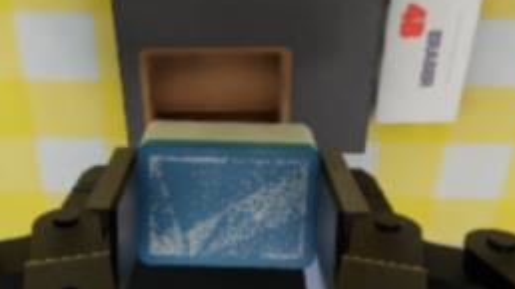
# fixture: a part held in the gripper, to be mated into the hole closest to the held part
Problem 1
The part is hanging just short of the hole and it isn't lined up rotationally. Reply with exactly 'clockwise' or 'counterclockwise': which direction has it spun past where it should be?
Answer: clockwise
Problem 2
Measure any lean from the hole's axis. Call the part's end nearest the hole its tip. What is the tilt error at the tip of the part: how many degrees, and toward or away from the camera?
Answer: 19° away from the camera
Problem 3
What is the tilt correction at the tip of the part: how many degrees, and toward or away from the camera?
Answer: 19° toward the camera
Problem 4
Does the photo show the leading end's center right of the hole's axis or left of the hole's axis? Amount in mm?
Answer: 4 mm right
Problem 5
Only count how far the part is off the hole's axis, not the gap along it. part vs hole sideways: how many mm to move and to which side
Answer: 4 mm, left
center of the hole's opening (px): [216, 93]
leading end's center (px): [227, 174]
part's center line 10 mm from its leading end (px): [227, 191]
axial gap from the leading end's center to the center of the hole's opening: 39 mm
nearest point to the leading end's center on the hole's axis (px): [214, 179]
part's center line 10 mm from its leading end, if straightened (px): [227, 202]
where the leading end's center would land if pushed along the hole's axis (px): [227, 89]
